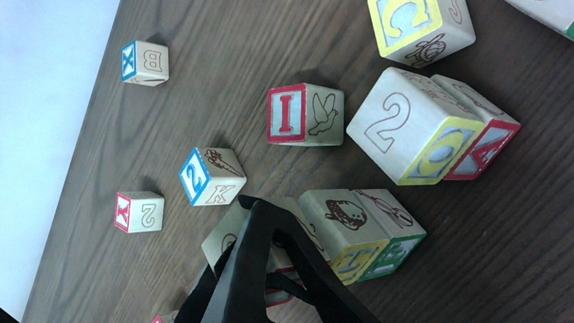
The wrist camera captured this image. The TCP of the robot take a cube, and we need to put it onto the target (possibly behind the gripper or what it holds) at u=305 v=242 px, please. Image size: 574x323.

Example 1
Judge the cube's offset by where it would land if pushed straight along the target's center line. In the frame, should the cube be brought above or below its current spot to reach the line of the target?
Above
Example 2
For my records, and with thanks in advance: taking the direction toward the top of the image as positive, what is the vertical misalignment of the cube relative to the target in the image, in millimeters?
-2 mm
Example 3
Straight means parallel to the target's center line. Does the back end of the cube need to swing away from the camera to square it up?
Yes
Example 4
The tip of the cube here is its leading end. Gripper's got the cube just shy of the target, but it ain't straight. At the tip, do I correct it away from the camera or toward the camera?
Toward
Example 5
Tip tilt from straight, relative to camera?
4° away from the camera.
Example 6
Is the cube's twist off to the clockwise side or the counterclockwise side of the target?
clockwise
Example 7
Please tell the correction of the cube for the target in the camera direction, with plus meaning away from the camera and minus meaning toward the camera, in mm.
-2 mm
